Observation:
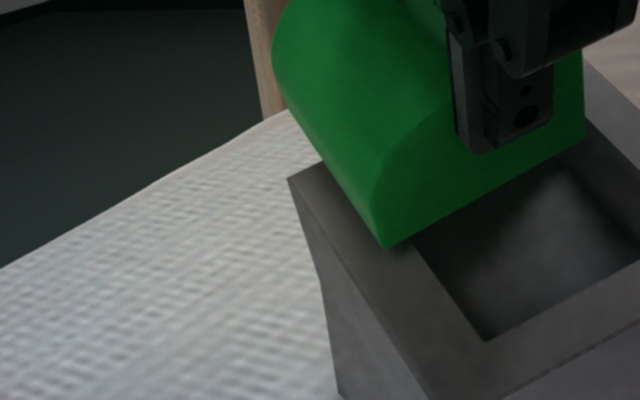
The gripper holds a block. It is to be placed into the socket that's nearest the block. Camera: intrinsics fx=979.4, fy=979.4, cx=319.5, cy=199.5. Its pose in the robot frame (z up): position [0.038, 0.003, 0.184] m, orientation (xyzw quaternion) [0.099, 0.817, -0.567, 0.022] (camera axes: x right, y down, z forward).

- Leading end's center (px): [428, 120]
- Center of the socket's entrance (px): [522, 202]
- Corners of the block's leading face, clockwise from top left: [286, 106], [465, 9], [587, 136], [384, 250]
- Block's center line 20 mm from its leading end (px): [416, 72]
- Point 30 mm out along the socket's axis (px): [519, 126]
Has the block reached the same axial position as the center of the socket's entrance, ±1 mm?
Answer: No
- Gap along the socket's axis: 9.2 mm
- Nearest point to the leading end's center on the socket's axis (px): [521, 180]
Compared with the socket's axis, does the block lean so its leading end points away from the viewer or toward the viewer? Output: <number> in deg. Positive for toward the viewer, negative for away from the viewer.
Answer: -2.4
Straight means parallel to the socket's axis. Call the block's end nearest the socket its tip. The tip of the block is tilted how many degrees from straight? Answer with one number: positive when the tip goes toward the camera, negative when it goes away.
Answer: -2.4°
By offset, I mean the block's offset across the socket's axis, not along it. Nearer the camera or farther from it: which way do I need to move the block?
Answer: Nearer the camera.
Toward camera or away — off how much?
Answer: 24.7 mm away from the camera.
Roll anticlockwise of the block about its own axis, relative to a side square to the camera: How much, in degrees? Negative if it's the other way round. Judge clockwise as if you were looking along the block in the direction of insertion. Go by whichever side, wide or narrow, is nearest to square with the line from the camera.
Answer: 19.9
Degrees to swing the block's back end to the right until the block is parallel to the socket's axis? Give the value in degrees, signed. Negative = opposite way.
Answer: 3.4
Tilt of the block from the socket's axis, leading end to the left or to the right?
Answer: Right
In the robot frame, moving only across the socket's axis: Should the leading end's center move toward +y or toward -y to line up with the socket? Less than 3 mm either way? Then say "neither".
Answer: +y
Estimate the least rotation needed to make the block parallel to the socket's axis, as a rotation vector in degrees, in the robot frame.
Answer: [2, -3, 2]
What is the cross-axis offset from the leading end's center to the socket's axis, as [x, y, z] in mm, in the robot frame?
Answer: [-17.2, 26.6, -12.3]
